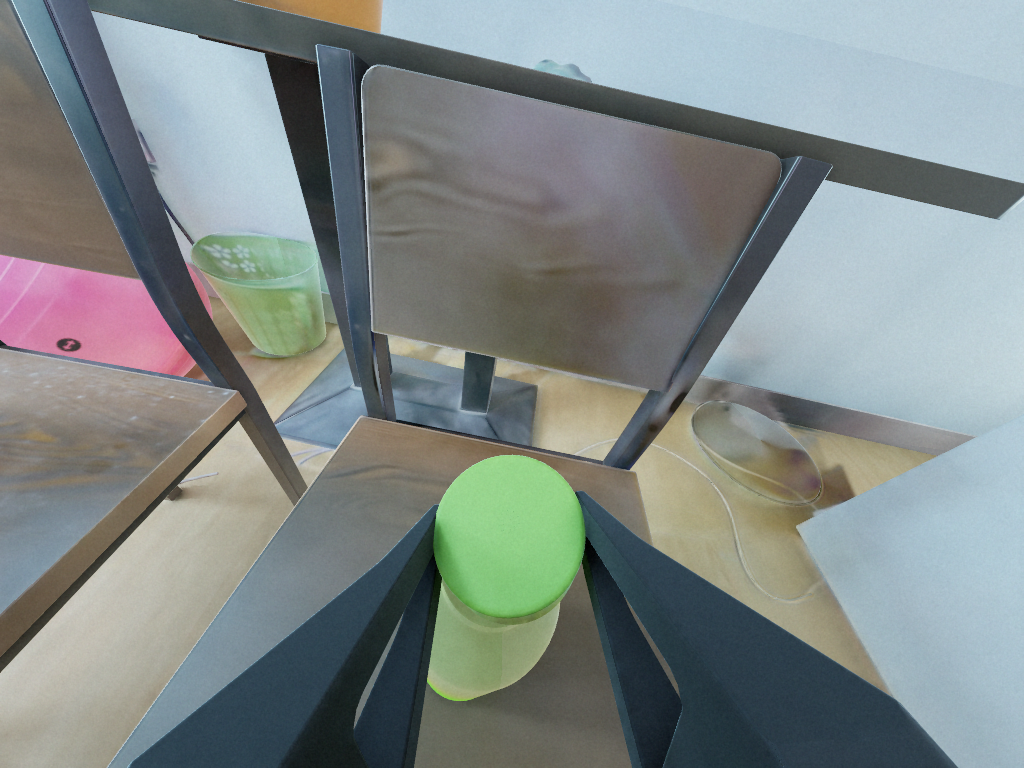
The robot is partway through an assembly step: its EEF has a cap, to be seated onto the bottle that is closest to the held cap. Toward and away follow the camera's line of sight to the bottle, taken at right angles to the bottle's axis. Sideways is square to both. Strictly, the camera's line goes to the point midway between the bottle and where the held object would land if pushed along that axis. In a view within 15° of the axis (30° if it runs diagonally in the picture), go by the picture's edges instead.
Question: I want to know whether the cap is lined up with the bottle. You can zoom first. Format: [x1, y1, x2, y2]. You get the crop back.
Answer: [390, 450, 630, 690]
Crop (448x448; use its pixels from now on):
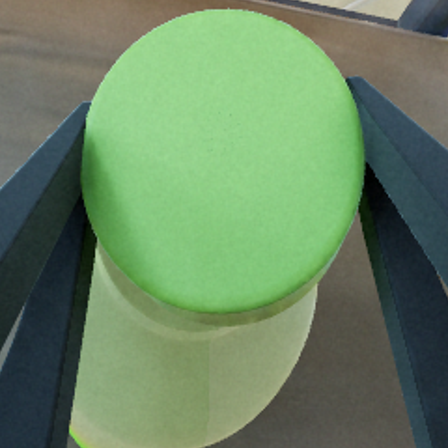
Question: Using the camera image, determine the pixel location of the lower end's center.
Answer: (227, 171)
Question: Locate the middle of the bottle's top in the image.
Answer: (199, 199)
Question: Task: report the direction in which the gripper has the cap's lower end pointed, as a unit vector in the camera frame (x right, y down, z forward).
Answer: [0.05, 0.68, 0.73]
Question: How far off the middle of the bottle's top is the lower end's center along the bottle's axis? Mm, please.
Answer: 6 mm
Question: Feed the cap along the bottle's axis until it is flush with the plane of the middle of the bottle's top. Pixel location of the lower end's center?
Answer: (222, 182)
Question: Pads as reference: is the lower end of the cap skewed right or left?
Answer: right
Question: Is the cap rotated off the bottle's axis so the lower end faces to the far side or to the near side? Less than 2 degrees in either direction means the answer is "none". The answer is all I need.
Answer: far side
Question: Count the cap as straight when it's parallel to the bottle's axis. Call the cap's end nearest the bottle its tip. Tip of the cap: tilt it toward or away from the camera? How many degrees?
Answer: Toward, 9°
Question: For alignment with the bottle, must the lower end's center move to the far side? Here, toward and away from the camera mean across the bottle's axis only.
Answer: no
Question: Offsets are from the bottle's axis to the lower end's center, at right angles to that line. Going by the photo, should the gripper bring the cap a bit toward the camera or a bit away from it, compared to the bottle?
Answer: A bit toward the camera, 5 mm.
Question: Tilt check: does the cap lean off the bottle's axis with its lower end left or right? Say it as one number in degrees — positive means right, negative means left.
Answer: 10
